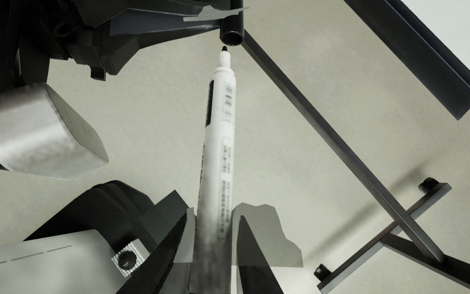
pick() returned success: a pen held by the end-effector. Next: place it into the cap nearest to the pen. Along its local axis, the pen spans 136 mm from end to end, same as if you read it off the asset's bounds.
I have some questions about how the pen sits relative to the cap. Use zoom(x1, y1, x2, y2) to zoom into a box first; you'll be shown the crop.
zoom(180, 0, 280, 100)
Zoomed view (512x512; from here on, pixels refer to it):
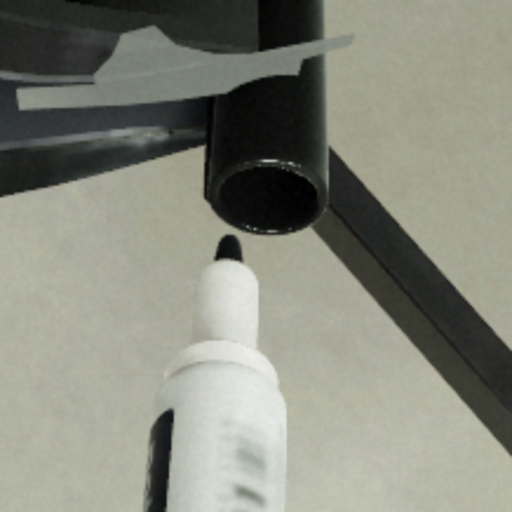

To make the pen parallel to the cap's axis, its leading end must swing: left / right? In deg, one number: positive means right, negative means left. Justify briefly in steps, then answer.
Leading end at [230, 237]
30 mm back along its center line: [218, 431]
If it were straight, that would be at [222, 470]
The difference has a component of 3.7 px left
At about 8.86 px/mm, that's 3.7 / 8.86 = 0.4 mm
Its back end leans asin(0.4 / 30) = 1° that way, so its leading end points right
So: -1

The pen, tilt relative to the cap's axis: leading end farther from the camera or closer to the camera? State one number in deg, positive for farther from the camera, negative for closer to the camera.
+15

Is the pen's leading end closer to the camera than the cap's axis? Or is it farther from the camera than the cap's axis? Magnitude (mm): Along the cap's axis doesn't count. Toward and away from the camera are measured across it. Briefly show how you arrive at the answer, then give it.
Leading end at [230, 237], cap at [268, 200]
Gap along the axis ≈ 2.3 mm
Pushed straight in, it lands at [230, 220]
Its miss has a component of 21.0 px farther from the camera
Scale that way ≈ 5.15 px/mm
Offset = 21.0 / 5.15 = 4.1 mm
So: Farther, 4.1 mm

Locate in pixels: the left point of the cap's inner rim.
[218, 198]

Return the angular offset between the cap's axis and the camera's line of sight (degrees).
55°

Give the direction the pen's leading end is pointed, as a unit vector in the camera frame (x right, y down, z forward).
[0.02, -0.90, 0.44]
